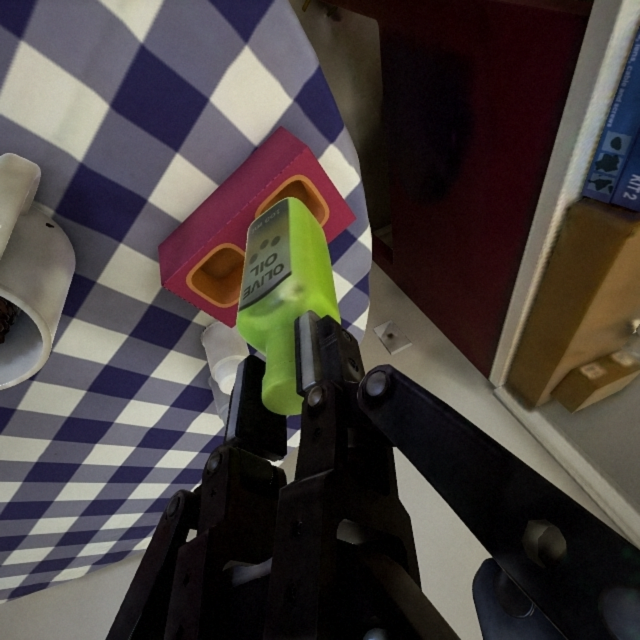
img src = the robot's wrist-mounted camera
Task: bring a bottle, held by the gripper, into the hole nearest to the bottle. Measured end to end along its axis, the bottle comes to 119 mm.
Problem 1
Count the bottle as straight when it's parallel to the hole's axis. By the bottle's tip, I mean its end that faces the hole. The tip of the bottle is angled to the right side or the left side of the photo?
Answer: It is angled to the right side.
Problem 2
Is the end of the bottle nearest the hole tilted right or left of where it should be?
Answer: right
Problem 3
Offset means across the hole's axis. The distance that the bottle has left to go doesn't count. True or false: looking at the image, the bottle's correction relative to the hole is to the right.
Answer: True
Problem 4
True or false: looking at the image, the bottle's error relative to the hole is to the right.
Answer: False
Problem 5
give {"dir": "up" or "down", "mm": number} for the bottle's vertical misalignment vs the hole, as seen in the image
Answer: {"dir": "up", "mm": 4.9}
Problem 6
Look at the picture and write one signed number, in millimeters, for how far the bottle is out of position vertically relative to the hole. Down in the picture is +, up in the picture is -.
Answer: -4.9 mm
